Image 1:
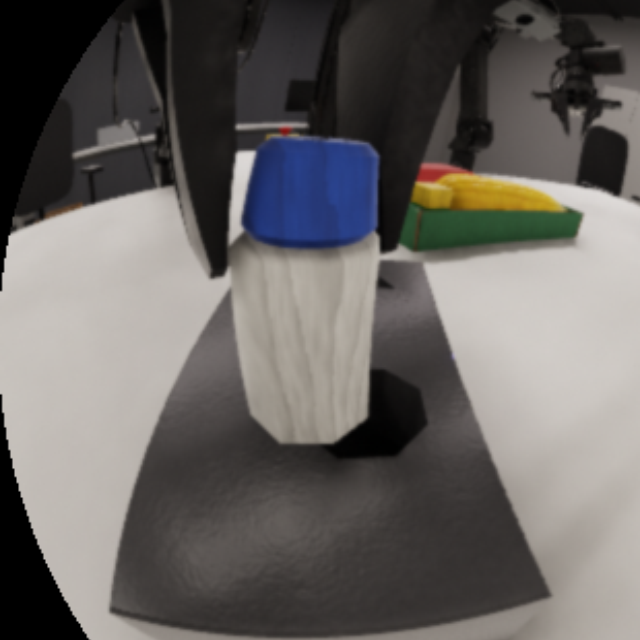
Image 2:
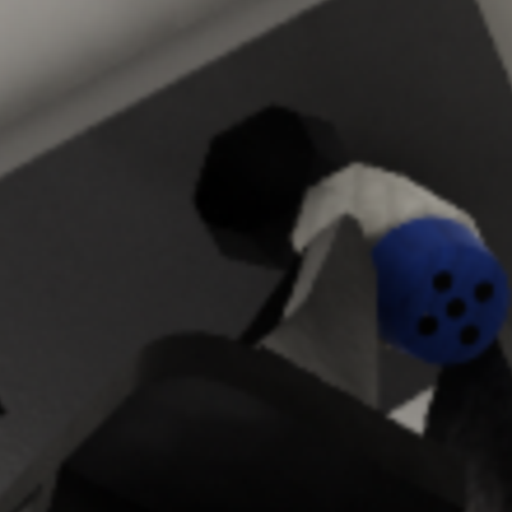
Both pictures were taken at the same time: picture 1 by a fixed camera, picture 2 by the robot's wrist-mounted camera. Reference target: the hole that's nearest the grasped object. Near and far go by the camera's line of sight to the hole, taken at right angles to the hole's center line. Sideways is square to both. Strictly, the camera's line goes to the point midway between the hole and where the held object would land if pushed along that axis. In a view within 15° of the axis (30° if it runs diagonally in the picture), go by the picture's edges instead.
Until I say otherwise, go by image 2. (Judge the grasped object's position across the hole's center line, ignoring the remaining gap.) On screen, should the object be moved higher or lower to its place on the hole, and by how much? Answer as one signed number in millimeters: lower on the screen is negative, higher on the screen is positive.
+6 mm
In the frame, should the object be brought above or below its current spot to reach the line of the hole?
Above
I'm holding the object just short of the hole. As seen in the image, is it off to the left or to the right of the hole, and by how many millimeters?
To the right, 12 mm
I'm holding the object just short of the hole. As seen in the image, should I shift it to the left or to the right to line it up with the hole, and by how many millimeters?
To the left, 12 mm
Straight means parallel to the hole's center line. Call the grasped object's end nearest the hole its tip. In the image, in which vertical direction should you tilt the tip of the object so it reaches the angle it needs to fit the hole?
Up
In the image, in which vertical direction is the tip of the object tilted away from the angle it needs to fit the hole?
Down
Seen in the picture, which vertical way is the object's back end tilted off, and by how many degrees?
Up, 2°
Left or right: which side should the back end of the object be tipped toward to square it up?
Right
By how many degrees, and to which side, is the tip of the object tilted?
3° to the right
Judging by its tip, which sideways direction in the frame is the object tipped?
Right
